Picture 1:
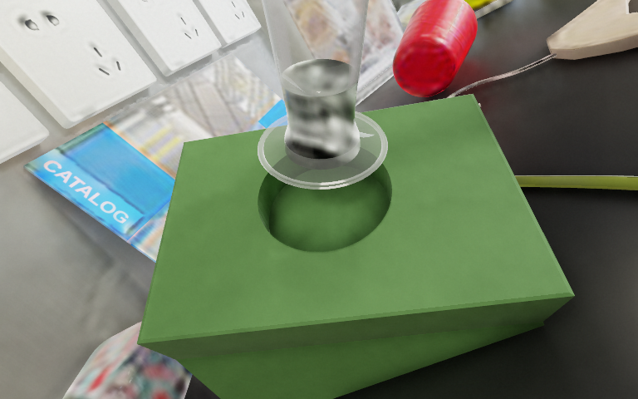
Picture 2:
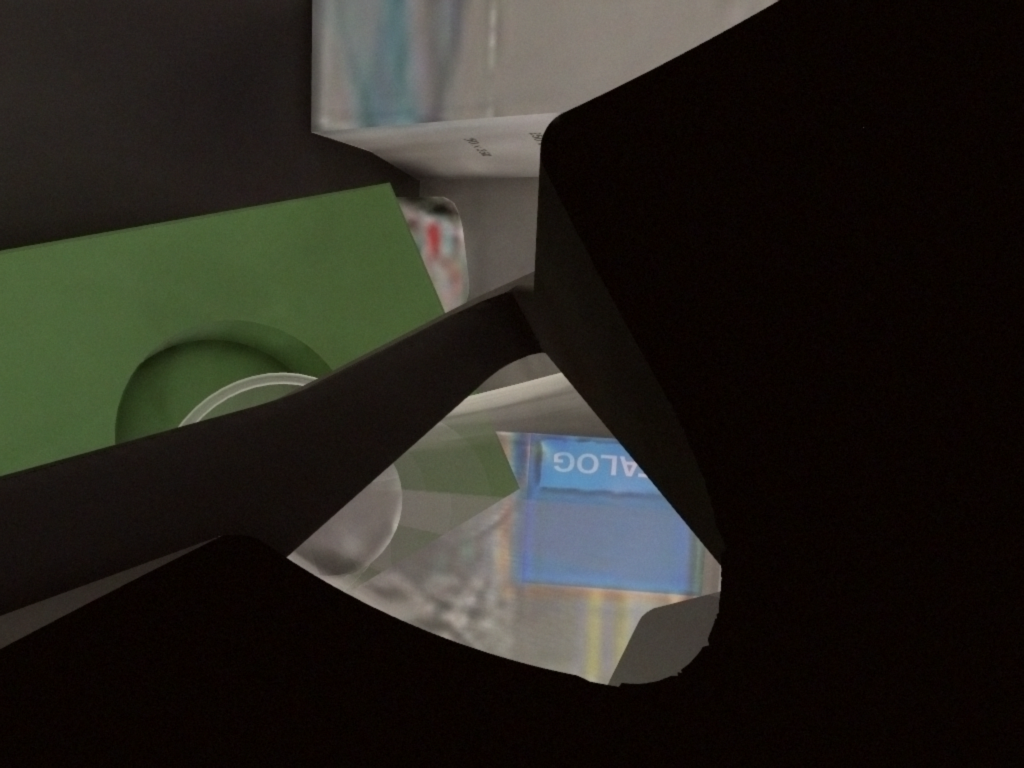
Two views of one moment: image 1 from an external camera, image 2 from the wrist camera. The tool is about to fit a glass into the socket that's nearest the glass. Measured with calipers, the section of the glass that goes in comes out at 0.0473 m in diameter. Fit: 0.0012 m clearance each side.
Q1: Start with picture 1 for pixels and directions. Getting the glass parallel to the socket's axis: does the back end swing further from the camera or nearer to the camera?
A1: nearer
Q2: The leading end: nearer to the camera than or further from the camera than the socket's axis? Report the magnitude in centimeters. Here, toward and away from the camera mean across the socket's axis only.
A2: 1.32 cm further
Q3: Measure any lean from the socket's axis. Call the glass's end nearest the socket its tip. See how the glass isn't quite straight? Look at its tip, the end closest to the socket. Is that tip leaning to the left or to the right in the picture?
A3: Left
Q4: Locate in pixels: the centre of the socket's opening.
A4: [323, 190]
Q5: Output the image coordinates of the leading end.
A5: [322, 145]
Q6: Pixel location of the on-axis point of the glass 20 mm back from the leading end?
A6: [320, 95]
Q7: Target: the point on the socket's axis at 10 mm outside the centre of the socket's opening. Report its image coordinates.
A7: [318, 173]
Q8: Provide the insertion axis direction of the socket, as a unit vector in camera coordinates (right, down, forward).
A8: [0.16, 0.57, 0.81]
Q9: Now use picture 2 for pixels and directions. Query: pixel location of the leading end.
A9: [283, 493]
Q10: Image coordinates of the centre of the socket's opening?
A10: [248, 435]
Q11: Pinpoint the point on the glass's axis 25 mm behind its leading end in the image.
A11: [332, 502]
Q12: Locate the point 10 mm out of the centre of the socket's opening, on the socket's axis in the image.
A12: [266, 426]
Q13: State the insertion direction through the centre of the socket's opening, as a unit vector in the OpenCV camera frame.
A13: [-0.62, 0.23, 0.75]
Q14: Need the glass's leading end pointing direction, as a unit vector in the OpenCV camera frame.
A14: [-0.58, 0.06, 0.81]
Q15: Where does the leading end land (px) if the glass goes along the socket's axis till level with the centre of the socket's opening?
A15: [265, 499]
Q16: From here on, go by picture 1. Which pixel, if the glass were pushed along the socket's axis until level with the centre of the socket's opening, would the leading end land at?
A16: [326, 162]
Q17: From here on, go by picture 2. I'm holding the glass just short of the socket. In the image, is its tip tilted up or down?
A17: Up
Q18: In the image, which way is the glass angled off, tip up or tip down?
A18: Tip up
